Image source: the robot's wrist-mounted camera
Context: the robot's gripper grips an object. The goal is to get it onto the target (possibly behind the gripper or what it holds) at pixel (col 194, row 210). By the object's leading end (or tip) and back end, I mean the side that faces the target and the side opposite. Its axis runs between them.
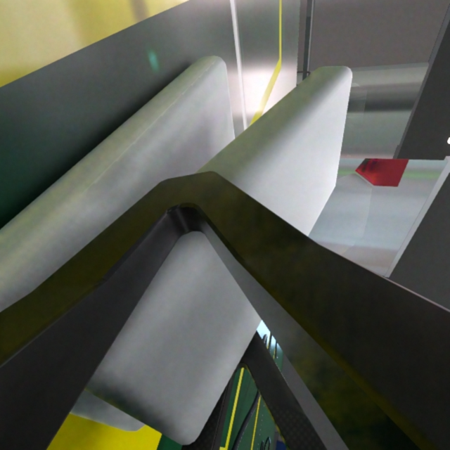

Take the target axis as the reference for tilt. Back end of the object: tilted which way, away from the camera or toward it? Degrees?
Toward the camera, 13.8°

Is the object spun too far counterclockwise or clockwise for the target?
Clockwise

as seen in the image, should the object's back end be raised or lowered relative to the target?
it should be raised.

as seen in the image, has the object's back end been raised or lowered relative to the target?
it's been lowered.

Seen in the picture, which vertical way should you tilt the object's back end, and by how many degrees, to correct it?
Up, 9.9°

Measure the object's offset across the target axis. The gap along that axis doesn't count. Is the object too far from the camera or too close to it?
Too far from the camera, by 3 mm.

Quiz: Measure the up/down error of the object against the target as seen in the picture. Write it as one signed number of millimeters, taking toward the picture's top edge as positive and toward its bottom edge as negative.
+2 mm
